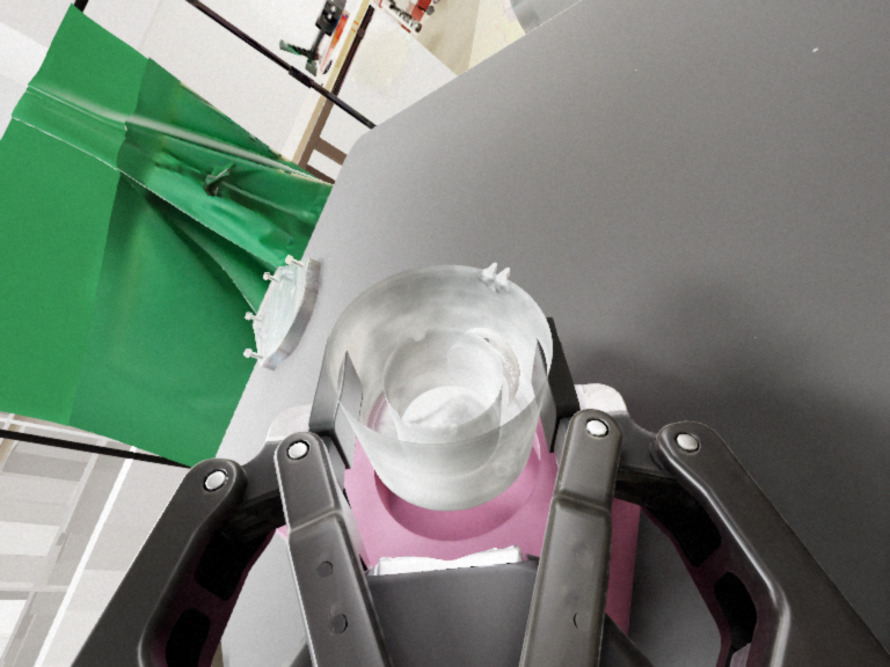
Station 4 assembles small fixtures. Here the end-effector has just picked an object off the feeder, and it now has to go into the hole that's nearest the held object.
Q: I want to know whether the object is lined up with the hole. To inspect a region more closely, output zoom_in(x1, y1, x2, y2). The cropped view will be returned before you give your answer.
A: zoom_in(260, 190, 640, 570)
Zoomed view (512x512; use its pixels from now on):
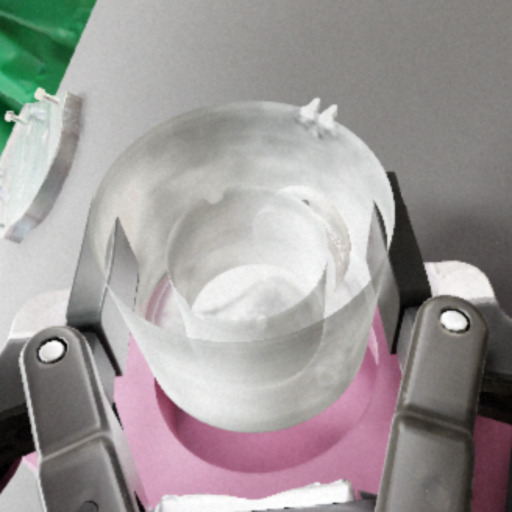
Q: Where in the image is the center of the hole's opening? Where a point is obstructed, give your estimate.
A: (262, 355)
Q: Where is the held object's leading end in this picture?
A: (255, 321)
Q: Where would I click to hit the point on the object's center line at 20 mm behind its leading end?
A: (250, 280)
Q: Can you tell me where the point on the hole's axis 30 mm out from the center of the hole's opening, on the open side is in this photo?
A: (237, 288)
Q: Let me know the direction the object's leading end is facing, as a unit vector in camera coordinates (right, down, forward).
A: [0.07, 0.64, 0.76]
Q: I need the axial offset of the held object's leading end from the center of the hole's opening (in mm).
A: 6.7
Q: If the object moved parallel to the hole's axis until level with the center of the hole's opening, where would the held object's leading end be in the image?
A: (260, 334)
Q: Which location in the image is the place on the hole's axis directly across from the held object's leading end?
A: (257, 341)
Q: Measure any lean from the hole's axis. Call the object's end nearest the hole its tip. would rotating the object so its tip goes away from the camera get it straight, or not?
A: no
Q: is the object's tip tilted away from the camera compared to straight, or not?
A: yes
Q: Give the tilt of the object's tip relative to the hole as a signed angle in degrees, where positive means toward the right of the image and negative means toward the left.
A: -6.0°
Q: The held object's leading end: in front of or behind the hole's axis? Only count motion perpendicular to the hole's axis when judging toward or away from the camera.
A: Behind
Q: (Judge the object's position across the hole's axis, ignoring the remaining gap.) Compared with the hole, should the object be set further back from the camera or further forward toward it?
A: Further forward
